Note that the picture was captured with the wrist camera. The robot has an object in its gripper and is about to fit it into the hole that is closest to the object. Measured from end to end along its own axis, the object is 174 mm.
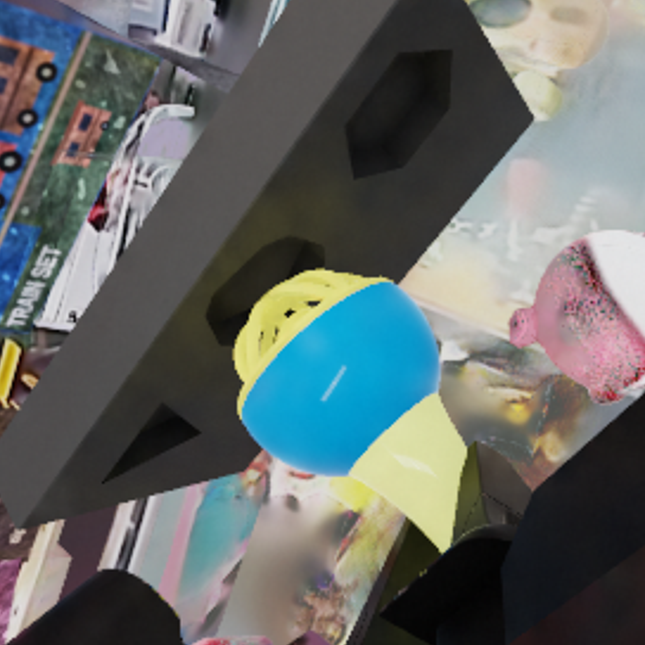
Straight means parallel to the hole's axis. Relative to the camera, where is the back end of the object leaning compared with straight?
Away from the camera
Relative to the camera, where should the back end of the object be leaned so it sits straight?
Toward the camera
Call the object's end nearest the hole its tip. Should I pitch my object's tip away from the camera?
Yes.
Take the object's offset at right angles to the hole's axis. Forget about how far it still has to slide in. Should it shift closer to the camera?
No
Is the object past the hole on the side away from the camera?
No
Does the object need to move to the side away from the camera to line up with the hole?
Yes
